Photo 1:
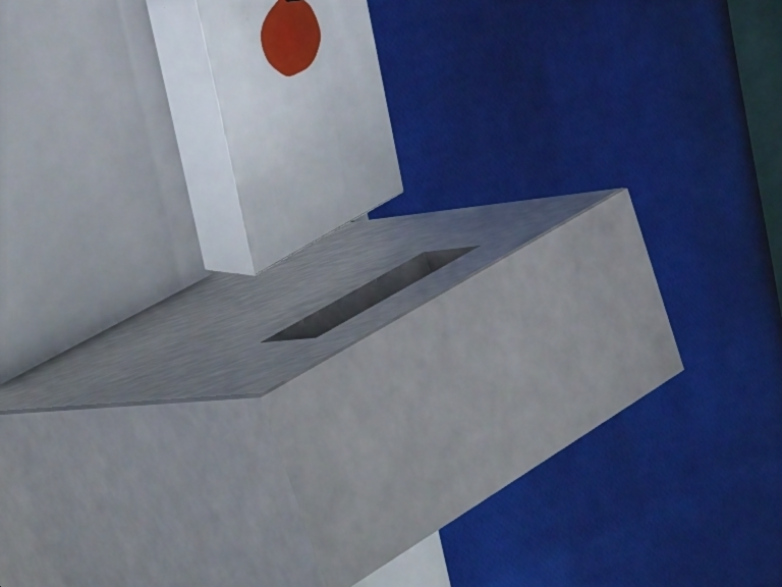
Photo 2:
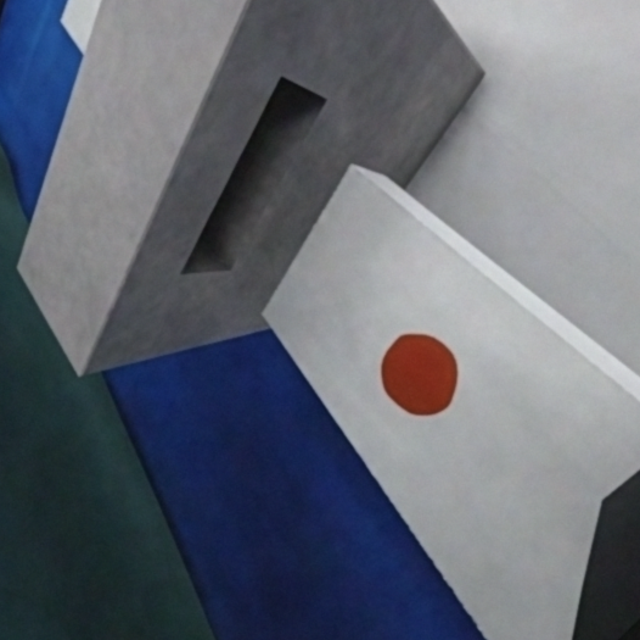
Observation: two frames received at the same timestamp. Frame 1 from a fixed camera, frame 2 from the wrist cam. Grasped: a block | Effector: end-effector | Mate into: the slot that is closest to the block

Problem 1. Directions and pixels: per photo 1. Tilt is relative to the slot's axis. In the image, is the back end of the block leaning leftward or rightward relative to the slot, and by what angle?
Rightward, 7°

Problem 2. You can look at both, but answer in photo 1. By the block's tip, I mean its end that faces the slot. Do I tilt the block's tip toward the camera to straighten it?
Yes.

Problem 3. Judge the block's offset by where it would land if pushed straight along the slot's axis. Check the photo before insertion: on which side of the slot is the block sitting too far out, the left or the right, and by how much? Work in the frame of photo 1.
The left, 9.8 mm

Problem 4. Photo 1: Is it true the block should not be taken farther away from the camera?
Yes

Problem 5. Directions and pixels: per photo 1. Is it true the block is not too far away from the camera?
No

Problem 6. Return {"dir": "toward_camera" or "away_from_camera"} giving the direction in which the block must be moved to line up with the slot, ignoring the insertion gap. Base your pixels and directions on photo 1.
{"dir": "toward_camera"}

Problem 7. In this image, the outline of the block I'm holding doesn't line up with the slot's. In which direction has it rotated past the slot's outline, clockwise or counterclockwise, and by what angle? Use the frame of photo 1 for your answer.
Counterclockwise, 2°.

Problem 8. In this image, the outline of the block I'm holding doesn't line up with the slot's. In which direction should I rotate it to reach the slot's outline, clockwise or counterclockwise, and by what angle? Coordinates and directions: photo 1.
Clockwise, 2°.
